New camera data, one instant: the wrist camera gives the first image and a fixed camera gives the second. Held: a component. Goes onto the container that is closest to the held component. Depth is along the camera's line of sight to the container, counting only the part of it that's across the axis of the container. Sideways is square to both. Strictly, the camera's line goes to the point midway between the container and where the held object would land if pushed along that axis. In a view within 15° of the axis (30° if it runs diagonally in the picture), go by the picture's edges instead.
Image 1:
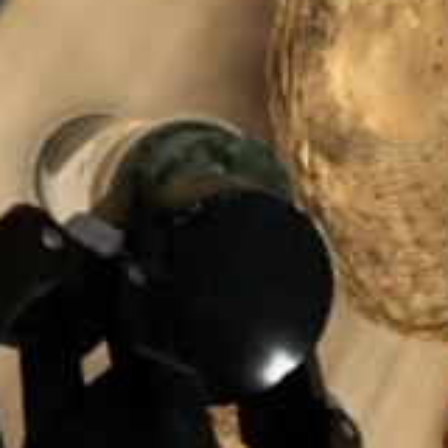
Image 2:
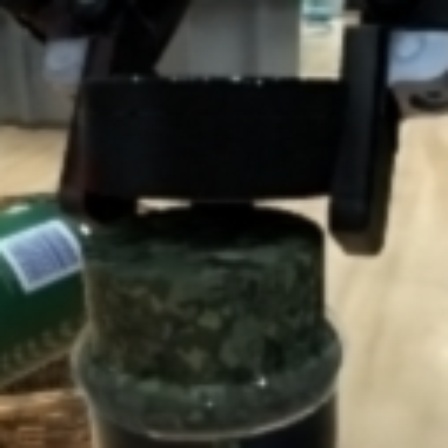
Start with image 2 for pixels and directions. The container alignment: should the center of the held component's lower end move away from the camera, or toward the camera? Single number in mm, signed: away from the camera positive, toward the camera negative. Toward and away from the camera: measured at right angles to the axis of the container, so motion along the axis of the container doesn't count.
-14

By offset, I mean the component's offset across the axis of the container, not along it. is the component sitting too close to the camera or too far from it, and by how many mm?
too far from the camera, 14 mm

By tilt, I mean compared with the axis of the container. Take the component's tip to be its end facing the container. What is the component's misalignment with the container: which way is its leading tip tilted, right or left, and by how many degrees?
Left, 3 degrees

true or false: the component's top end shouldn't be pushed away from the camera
true

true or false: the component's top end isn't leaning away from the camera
false

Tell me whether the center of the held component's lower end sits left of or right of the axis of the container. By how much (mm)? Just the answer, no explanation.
right, 3 mm

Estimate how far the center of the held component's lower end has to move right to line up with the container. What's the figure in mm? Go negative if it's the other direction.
-3
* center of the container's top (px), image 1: (223, 215)
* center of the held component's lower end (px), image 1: (207, 273)
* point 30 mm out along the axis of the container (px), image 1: (282, 233)
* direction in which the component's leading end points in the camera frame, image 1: [-0.38, -0.17, 0.91]
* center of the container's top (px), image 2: (202, 237)
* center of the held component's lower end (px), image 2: (217, 184)
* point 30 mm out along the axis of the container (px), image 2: (192, 60)
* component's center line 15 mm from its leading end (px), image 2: (218, 102)
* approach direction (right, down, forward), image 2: [0.04, 0.93, 0.36]
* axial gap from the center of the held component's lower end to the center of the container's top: 5 mm
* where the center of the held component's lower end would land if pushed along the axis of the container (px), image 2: (219, 212)
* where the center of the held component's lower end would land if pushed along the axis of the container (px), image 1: (198, 268)

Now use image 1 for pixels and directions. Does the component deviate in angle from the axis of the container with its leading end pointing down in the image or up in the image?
up

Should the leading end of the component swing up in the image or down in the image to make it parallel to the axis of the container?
down
